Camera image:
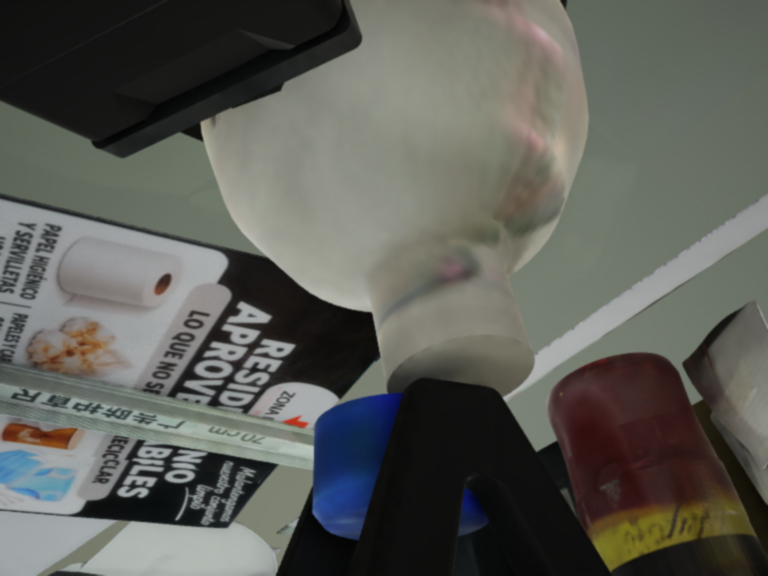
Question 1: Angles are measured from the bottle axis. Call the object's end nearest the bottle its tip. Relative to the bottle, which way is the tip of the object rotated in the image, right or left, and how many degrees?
Right, 8.7 degrees

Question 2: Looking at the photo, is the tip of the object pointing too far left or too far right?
It's pointing too far right.

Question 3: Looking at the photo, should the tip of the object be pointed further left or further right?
It should be pointed further left.

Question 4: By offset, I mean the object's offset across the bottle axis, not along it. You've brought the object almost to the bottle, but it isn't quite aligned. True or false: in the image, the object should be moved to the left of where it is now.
False

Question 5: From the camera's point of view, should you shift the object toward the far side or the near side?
The near side

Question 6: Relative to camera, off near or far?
Far

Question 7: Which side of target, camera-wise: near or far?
Far.

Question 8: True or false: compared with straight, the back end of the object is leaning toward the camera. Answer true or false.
false
